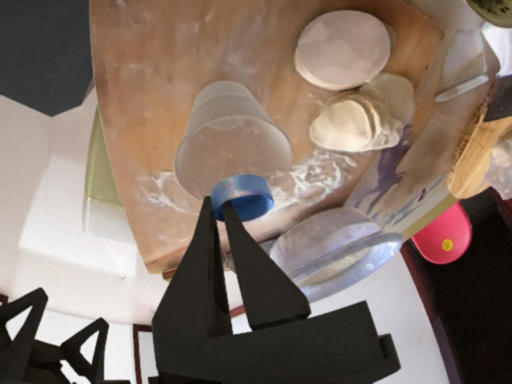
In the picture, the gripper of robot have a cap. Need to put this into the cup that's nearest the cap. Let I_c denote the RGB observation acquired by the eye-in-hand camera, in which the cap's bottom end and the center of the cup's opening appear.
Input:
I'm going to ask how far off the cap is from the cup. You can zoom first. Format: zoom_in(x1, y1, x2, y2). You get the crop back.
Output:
zoom_in(100, 30, 340, 270)
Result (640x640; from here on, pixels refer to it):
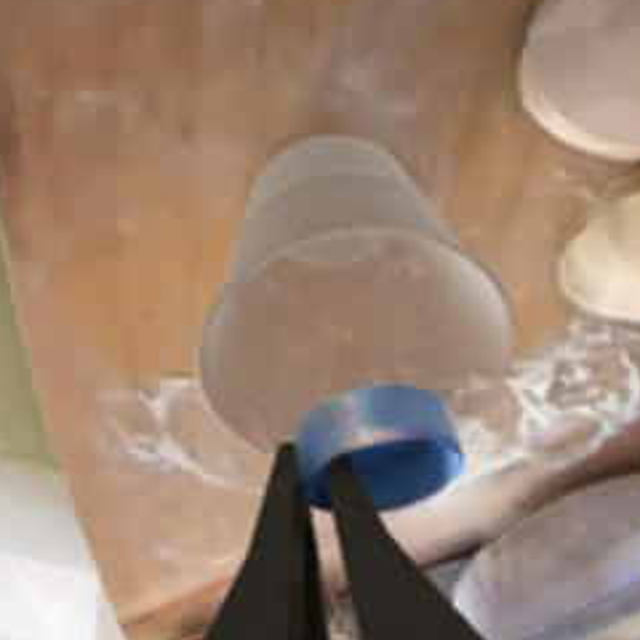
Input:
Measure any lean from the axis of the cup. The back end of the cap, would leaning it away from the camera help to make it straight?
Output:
No
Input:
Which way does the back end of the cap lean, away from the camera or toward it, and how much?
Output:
Away from the camera, 10 degrees.
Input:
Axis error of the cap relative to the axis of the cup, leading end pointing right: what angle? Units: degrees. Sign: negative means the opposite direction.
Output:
0
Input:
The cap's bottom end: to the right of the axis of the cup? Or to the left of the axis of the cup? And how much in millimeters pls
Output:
0.4 mm right
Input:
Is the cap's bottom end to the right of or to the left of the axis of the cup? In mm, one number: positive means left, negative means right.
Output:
-0.4
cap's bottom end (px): (372, 427)
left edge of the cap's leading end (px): (294, 443)
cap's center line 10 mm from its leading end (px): (381, 470)
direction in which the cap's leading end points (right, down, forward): [-0.20, -0.86, 0.47]
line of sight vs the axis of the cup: 45°
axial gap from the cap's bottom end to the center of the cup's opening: 17.9 mm
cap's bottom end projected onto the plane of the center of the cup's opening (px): (361, 367)
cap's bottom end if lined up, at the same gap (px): (370, 428)
